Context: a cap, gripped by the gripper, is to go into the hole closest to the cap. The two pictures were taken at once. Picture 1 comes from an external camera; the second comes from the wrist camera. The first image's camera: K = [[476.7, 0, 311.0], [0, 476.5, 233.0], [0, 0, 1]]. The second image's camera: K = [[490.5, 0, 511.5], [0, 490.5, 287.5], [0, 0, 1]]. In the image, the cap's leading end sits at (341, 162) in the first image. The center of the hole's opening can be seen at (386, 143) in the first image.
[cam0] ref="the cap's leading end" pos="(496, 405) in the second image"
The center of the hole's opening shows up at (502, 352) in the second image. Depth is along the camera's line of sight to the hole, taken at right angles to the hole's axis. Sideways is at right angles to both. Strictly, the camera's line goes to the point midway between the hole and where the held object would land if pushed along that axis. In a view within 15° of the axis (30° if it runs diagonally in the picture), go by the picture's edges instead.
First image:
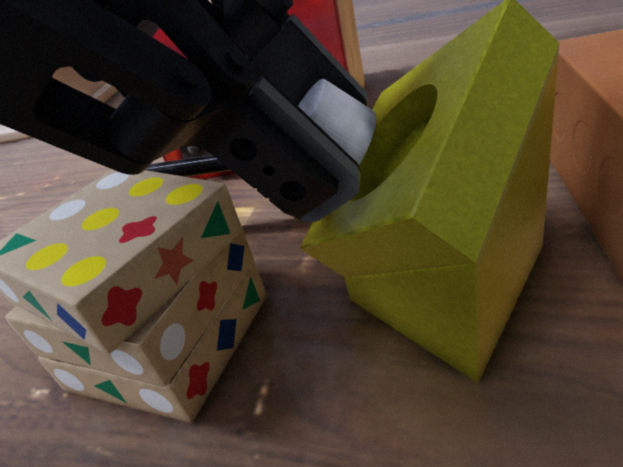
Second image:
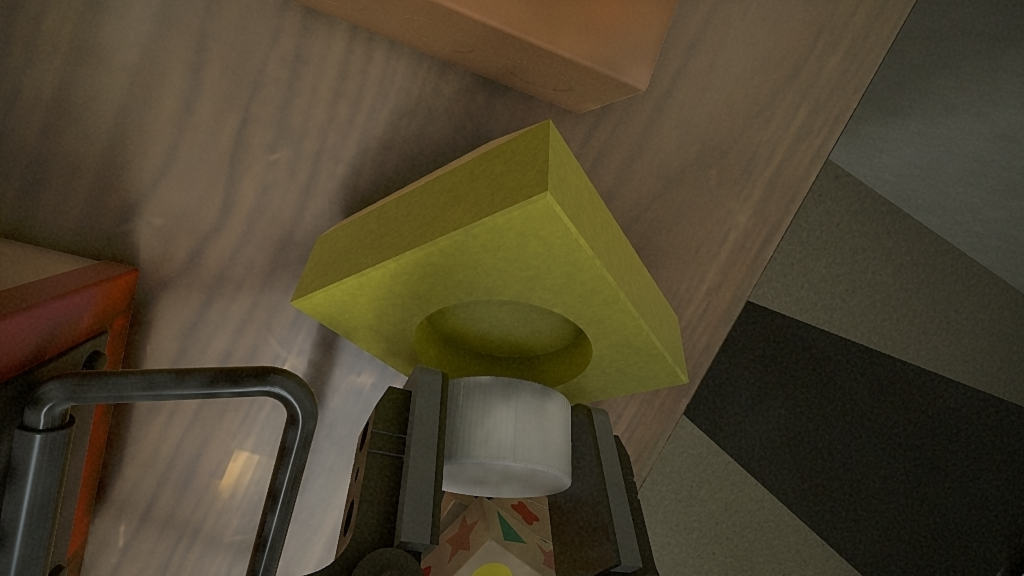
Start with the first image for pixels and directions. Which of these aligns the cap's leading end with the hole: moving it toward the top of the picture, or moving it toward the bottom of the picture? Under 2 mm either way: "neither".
up

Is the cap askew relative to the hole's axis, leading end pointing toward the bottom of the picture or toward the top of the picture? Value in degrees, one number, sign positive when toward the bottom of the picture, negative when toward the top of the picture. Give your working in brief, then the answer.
Leading end at (341, 162)
10 mm back along its center line: (314, 146)
If it were straight, that would be at (315, 144)
The difference has a component of 2.6 px toward the bottom of the picture
At about 3.31 px/mm, that's 2.6 / 3.31 = 0.8 mm
Its back end leans asin(0.8 / 10) = 5° that way, so its leading end points toward the top of the picture
Answer: -5

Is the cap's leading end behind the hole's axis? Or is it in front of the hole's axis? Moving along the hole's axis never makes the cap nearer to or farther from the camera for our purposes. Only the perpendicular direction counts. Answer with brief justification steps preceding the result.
The first image: leading end at (341, 162), hole at (386, 143)
The second image: leading end at (496, 405), hole at (502, 352)
Let g be the gap along the axis, d the offset away from the first image's camera, and s the offset downward in the first image
s ≈ 13.0 mm
In the first image it looks 7.4 mm out along the axis: 0.95 g + 0.3 d - 0.01 s = 7.4
In the second image it looks -0.1 mm across the axis (right is positive): -1.0 d + 0.08 s = -0.1
Solving: g = 7.6 mm, d = 1.1 mm
Answer: behind
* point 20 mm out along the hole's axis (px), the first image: (335, 103)
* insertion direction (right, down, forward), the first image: [0.80, 0.53, 0.28]
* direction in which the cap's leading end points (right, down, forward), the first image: [0.84, 0.46, 0.28]
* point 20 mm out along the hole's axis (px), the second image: (494, 434)
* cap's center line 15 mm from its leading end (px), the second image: (492, 467)
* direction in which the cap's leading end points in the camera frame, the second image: [0.05, -0.84, 0.55]
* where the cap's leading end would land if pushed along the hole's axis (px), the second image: (499, 377)
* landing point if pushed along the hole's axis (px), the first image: (359, 176)
